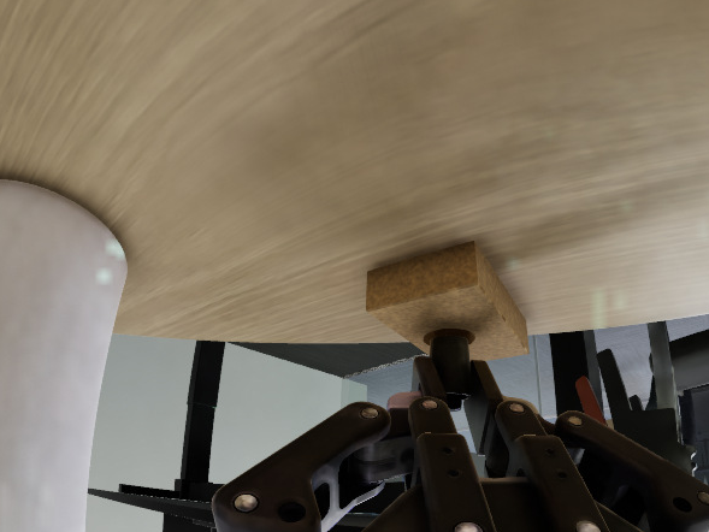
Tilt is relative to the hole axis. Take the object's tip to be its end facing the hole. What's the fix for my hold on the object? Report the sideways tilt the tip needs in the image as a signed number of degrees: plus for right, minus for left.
-2°

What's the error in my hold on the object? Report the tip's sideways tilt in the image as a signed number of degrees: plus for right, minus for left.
2°

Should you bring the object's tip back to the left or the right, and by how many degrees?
The left, 2°

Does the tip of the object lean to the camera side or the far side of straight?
It leans to the camera side, by 5°.

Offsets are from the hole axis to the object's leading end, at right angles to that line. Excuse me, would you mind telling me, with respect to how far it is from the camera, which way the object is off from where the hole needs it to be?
Too near the camera

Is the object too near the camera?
Yes
